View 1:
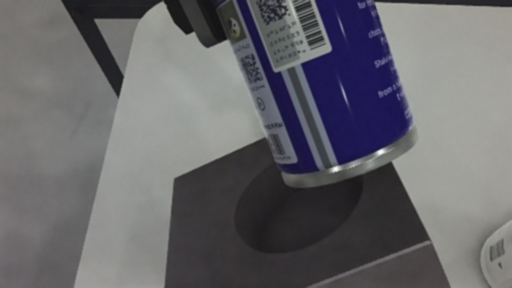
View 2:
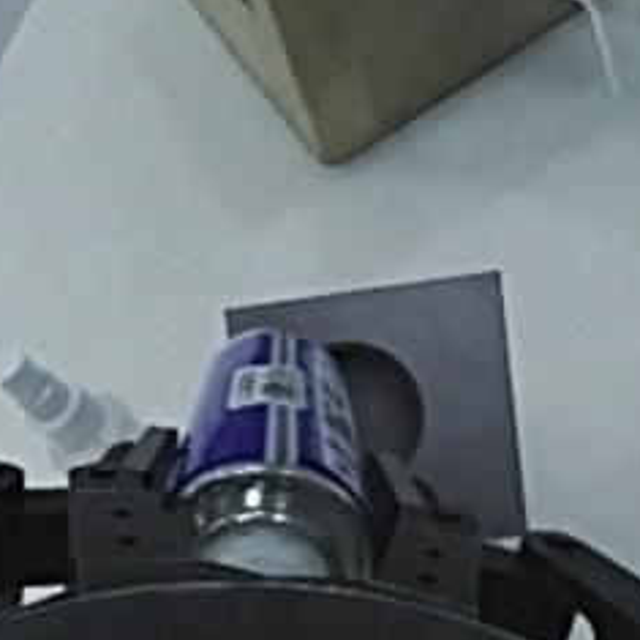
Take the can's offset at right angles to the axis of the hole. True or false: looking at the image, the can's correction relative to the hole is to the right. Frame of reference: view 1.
False
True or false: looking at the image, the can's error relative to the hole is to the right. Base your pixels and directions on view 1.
True
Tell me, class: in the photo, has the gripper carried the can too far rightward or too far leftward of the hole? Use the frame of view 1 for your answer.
It has carried it too far rightward.
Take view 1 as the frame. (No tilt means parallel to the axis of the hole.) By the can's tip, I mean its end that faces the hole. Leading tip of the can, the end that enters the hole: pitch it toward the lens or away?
Away
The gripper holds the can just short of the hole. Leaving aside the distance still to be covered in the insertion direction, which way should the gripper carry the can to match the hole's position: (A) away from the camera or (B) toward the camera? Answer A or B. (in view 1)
A
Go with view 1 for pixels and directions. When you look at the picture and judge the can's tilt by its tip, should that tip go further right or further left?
The tip should go further right.
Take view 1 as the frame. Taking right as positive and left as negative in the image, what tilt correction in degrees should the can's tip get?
8°
